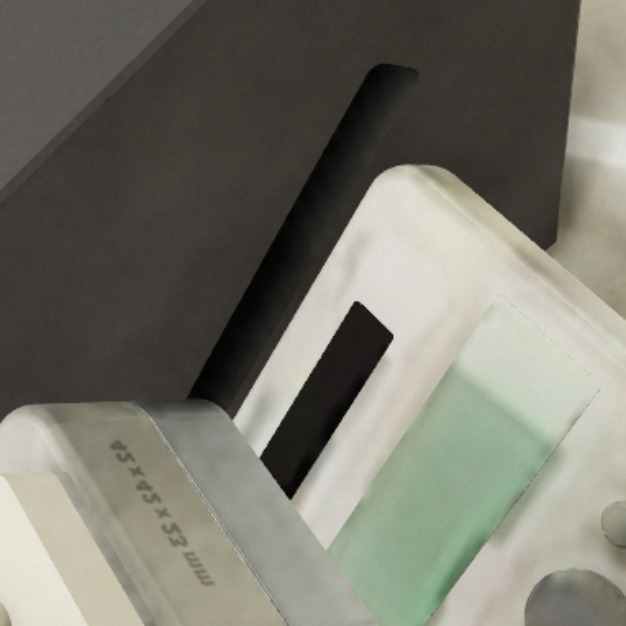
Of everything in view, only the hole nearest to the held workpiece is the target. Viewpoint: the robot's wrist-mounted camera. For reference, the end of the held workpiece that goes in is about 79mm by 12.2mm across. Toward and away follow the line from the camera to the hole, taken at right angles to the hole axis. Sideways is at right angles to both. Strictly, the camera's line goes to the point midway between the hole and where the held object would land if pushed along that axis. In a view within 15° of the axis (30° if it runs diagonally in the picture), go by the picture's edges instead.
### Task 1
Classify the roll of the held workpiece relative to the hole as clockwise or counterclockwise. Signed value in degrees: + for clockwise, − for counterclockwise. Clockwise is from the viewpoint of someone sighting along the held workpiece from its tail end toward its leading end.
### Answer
-1
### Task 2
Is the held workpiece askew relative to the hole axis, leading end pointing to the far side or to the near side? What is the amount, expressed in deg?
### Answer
0°
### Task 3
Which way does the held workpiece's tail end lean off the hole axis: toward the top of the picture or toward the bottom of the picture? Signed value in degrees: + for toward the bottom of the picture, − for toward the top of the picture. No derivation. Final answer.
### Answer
1
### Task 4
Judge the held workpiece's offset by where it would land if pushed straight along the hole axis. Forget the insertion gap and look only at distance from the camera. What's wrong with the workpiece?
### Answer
Too close to the camera.
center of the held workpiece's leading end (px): (301, 326)
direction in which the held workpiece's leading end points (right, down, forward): [-0.65, -0.63, 0.43]
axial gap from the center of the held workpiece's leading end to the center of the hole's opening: 13.2 mm
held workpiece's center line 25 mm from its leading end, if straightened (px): (394, 416)
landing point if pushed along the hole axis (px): (255, 282)
